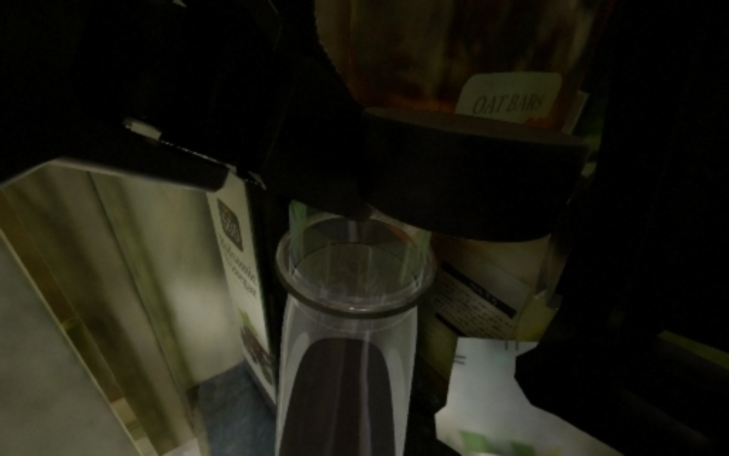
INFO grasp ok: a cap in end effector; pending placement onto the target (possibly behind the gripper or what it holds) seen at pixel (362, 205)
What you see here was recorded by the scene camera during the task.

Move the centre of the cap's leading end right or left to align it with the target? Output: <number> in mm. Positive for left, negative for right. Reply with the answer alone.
18
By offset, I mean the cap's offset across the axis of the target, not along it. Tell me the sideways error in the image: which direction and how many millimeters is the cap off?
Right, 18 mm
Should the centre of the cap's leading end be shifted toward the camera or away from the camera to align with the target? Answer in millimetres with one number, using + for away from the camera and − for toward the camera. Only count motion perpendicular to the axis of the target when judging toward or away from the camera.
4
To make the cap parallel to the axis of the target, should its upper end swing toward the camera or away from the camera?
toward
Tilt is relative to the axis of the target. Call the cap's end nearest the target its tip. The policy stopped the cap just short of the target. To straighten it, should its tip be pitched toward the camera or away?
Its tip should be pitched away from the camera.
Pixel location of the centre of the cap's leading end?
(450, 200)
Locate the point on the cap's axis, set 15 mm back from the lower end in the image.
(468, 122)
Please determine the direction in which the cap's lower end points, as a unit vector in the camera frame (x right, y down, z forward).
[-0.11, 0.91, 0.41]
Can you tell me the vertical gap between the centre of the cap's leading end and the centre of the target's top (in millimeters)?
7 mm
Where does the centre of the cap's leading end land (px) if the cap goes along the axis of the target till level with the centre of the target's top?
(442, 229)
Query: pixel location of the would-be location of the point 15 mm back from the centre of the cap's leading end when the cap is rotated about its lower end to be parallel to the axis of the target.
(471, 125)
